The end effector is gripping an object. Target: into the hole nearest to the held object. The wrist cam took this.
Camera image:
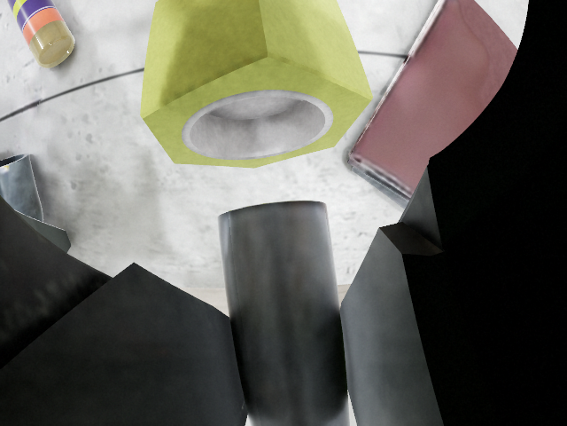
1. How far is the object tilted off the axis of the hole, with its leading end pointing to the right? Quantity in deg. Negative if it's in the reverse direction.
+1
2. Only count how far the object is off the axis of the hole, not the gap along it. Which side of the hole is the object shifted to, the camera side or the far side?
The far side, 12.2 mm.
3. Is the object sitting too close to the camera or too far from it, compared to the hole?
Too far
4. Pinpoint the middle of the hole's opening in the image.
x=258, y=132
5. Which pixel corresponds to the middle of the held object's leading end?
x=271, y=211
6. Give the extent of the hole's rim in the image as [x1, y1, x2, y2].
[189, 95, 325, 157]
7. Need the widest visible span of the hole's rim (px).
137
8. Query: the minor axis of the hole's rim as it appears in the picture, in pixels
60
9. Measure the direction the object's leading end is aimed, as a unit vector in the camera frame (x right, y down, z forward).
[-0.13, -0.98, 0.13]
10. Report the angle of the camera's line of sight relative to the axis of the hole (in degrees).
65
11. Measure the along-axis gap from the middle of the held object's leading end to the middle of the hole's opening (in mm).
14.8
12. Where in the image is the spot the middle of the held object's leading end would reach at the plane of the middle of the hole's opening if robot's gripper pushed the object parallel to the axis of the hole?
x=263, y=153
